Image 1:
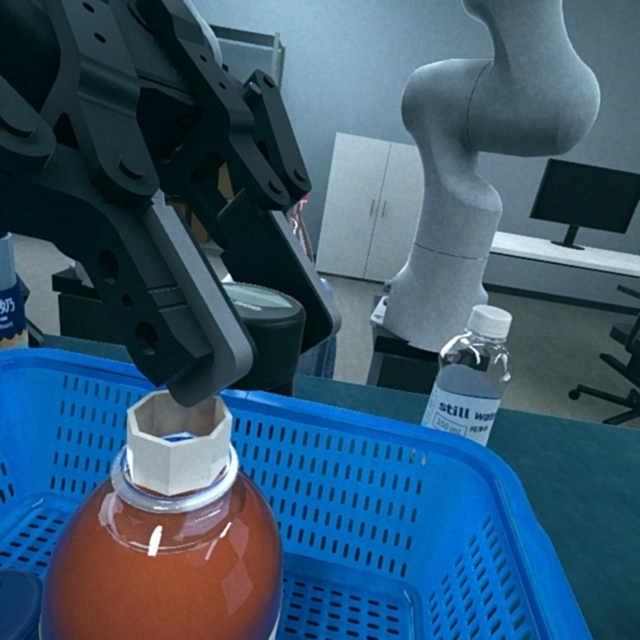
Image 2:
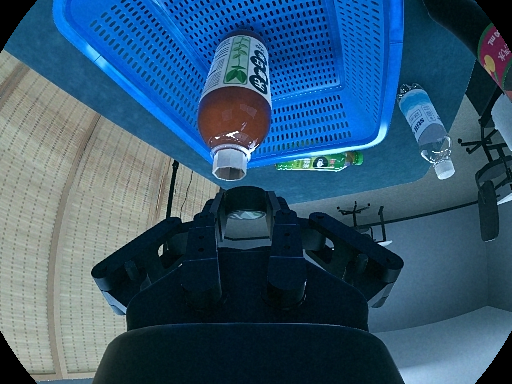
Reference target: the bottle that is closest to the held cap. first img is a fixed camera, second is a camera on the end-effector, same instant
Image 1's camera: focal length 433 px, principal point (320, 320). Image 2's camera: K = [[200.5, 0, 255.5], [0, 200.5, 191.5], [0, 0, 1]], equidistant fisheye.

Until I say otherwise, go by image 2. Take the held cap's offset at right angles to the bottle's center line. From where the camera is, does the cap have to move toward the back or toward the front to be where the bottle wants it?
front

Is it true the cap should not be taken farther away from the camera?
Yes

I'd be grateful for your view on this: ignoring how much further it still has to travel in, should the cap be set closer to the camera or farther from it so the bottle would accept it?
closer

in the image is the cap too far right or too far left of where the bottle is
too far right

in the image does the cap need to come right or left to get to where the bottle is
left

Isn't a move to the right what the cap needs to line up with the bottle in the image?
No

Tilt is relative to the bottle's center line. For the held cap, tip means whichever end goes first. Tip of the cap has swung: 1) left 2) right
1

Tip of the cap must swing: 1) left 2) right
2

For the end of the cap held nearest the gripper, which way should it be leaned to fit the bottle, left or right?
left
